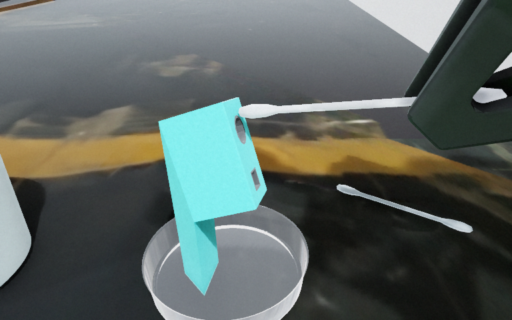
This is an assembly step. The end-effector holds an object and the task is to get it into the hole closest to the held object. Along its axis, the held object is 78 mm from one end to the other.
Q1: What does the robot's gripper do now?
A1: Swing the object's tail end 11° up in the image and 15° away from the camera, pivoting on its leading end. Move the object 6 mm down in the image and 2 mm toward the camera. Then guide it straight in.
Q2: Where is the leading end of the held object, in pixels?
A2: (238, 112)
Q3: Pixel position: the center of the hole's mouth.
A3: (240, 129)
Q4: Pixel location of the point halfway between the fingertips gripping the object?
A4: (420, 123)
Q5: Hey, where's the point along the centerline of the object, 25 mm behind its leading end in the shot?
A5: (304, 108)
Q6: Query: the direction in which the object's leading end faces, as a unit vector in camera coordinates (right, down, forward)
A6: [-0.87, -0.01, 0.48]
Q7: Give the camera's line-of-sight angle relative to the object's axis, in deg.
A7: 58
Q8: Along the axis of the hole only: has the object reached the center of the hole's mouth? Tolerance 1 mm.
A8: yes
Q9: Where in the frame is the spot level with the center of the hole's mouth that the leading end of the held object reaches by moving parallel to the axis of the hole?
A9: (237, 112)
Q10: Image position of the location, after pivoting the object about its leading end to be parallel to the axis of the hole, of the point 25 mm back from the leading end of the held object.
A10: (306, 92)
